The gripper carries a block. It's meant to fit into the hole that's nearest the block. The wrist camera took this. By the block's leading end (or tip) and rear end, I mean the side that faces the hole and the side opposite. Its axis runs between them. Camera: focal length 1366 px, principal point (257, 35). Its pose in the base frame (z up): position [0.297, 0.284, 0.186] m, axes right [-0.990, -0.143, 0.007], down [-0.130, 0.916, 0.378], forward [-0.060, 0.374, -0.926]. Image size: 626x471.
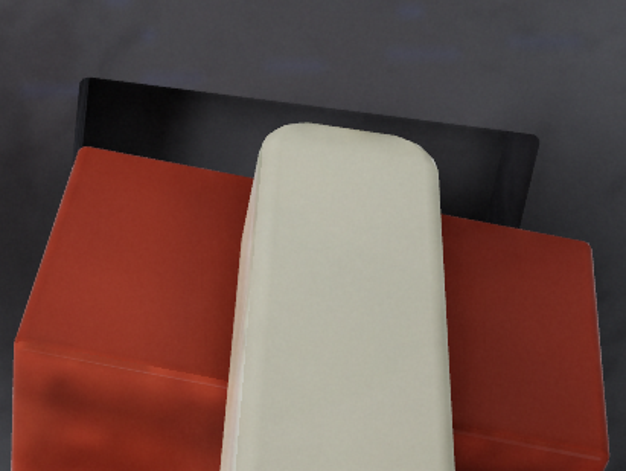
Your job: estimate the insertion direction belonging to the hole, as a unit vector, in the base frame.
[0.00, 0.00, -1.00]
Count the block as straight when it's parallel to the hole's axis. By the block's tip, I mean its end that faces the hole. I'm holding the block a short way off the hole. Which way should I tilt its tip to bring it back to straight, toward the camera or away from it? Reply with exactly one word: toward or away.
away
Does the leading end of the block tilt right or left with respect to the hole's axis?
right
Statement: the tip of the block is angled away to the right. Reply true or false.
true
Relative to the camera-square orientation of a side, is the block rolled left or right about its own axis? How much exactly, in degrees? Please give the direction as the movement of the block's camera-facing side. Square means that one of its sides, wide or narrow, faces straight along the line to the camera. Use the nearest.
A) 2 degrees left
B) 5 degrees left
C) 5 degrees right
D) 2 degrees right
C
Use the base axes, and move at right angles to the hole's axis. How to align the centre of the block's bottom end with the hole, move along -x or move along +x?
+x
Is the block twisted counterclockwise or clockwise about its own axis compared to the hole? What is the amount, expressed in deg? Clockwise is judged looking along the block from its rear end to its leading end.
1 degree clockwise
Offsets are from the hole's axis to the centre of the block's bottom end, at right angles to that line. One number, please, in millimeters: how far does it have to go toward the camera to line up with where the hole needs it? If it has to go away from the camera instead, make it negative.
-1.4 mm
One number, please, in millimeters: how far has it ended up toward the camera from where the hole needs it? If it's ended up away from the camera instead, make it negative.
+1.4 mm
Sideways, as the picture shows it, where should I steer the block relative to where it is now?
Further left
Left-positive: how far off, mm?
-1.9 mm
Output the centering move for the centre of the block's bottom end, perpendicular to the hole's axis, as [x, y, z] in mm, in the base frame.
[1.5, 1.8, 0.0]
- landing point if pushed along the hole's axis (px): (310, 193)
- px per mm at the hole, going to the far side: 6.5
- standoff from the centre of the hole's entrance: 0.0195 m
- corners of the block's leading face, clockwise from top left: (79, 141), (596, 240), (531, 389), (67, 300)
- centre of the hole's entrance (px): (297, 203)
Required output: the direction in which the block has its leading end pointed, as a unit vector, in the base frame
[-0.09, -0.29, -0.95]
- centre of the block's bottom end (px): (317, 272)
